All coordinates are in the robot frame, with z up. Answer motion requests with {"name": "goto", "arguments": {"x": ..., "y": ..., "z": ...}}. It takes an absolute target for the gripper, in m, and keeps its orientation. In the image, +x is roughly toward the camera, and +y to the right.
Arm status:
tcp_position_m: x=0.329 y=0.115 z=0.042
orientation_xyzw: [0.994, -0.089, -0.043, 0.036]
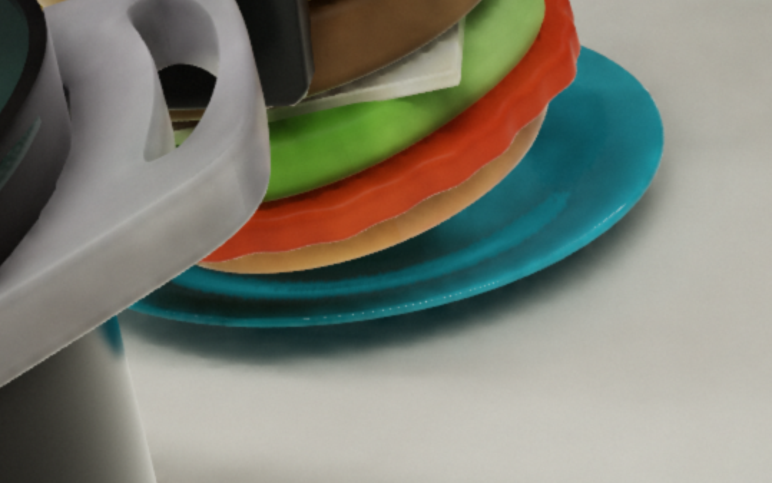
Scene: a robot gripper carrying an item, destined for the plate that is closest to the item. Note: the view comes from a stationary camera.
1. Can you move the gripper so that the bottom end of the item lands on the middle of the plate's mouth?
{"name": "goto", "arguments": {"x": 0.313, "y": 0.114, "z": 0.034}}
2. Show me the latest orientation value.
[0.994, -0.089, -0.043, 0.036]
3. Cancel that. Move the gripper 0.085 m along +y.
{"name": "goto", "arguments": {"x": 0.329, "y": 0.200, "z": 0.042}}
